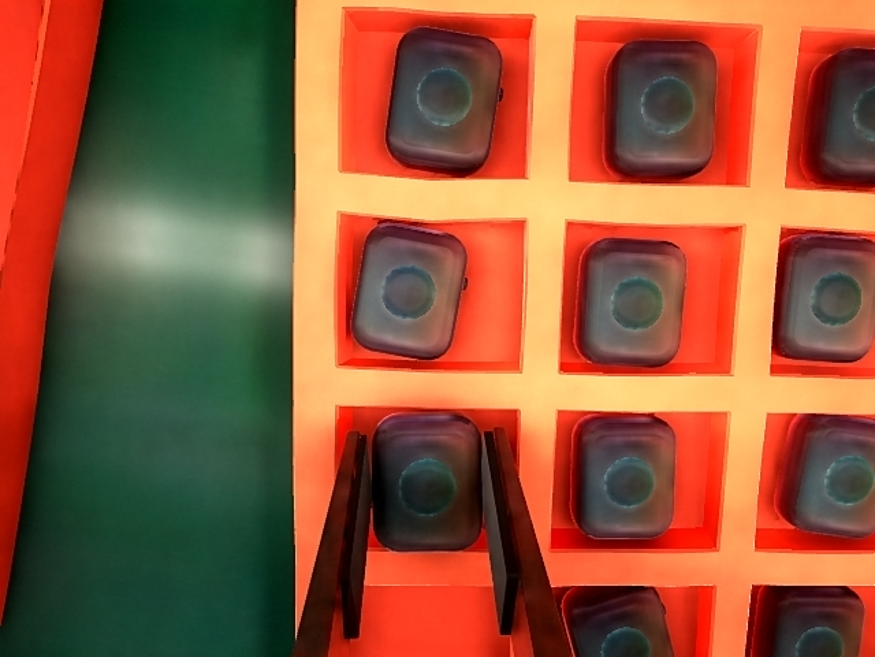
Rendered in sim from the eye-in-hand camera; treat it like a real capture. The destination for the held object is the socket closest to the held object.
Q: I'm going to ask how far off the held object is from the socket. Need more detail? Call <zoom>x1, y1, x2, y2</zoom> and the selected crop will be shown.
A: <zoom>300, 310, 620, 630</zoom>
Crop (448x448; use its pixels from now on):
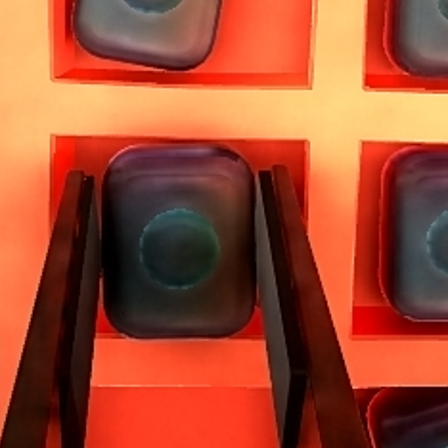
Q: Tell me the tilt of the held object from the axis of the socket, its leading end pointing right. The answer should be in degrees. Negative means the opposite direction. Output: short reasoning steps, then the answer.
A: Leading end at (179, 233)
10 mm back along its center line: (179, 246)
If it were straight, that would be at (179, 248)
The difference has a component of 0.5 px left
At about 4.01 px/mm, that's 0.5 / 4.01 = 0.1 mm
Its tail end leans asin(0.1 / 10) = 1° that way, so its leading end points right
So: 1
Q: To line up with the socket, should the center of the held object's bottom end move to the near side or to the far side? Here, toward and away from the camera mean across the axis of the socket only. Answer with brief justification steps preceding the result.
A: Leading end at (179, 233), socket at (179, 238)
Gap along the axis ≈ 2.3 mm
Pushed straight in, it lands at (179, 230)
Its miss has a component of 8.6 px to the near side
Scale that way ≈ 3.63 px/mm
Offset = 8.6 / 3.63 = 2.4 mm
So: Far side
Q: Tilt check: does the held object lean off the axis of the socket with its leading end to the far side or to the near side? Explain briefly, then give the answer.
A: If it were straight, the held object would be seen about 21° from end-on
It's seen about 18° from end-on
Its tail end leans 21 - 18 = 3° to the near side, so its leading end points to the far side
So: Far side
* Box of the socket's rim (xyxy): [50, 134, 310, 338]
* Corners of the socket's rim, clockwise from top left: (53, 134), (310, 140), (301, 338), (50, 335)
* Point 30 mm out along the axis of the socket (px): (181, 290)
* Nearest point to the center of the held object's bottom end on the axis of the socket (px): (180, 242)
